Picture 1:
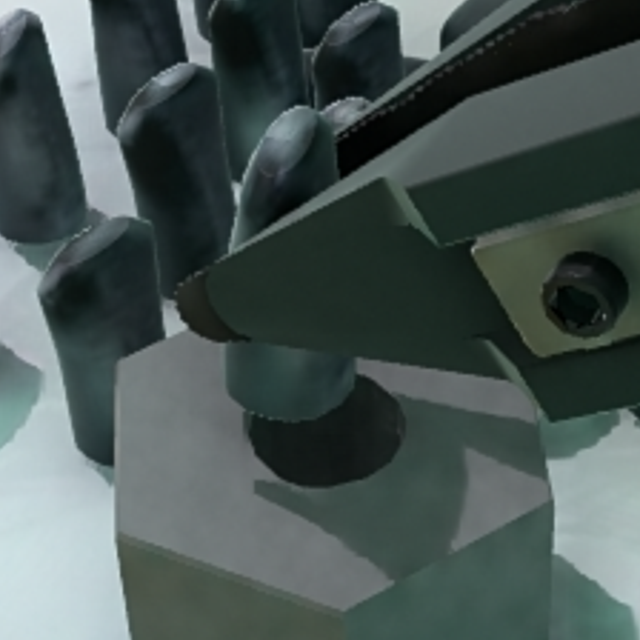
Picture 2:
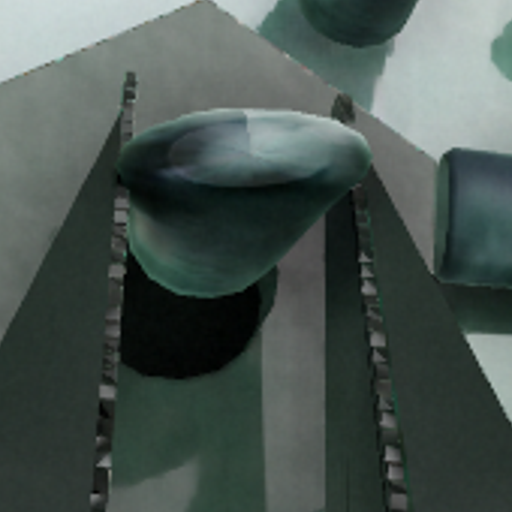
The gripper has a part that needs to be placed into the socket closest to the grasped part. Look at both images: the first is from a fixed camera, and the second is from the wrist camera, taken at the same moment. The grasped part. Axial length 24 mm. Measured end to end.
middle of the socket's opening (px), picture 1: (326, 427)
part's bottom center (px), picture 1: (289, 379)
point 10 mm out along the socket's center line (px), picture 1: (321, 339)
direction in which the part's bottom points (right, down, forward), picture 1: [-0.01, 0.75, 0.66]
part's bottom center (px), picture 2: (204, 215)
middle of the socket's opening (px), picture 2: (176, 278)
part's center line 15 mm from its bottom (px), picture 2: (229, 182)
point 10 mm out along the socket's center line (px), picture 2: (182, 258)
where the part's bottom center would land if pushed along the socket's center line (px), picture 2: (202, 221)
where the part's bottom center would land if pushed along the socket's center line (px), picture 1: (291, 402)

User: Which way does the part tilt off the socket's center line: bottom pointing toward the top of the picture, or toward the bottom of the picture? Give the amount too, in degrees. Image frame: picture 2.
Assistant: 2° up

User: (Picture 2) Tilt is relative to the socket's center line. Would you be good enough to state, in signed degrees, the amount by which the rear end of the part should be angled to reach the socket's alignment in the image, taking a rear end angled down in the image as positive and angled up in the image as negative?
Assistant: -2°

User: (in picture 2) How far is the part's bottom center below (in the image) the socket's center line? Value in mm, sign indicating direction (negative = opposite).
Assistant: -3.9

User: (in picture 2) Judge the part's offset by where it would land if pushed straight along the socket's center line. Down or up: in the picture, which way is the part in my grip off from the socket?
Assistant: up
